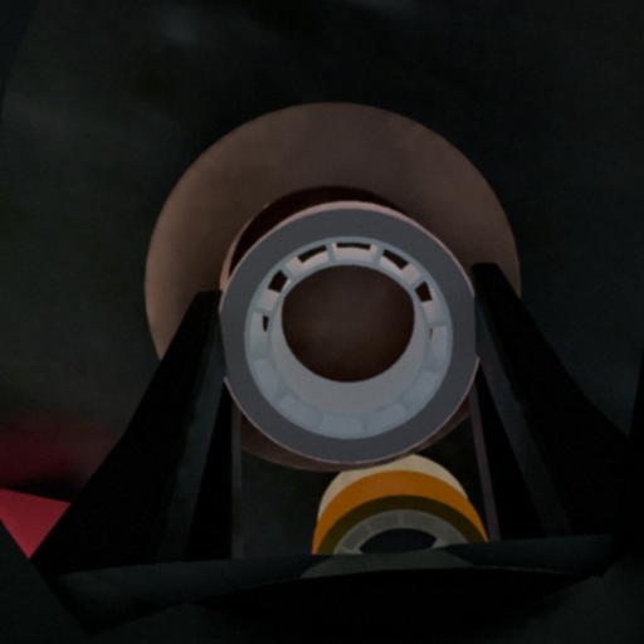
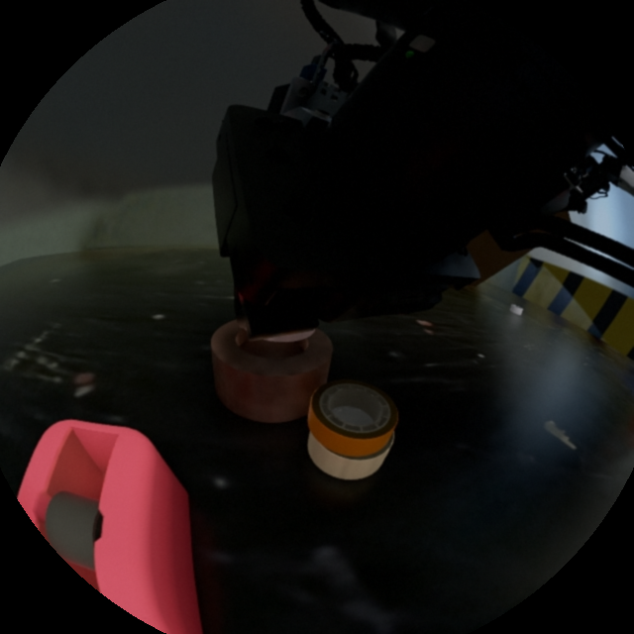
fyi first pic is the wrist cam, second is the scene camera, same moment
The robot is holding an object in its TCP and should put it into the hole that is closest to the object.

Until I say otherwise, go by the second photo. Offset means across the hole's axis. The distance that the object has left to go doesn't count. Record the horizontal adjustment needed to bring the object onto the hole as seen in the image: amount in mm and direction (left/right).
3.8 mm left

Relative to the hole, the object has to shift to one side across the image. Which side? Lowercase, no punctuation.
left
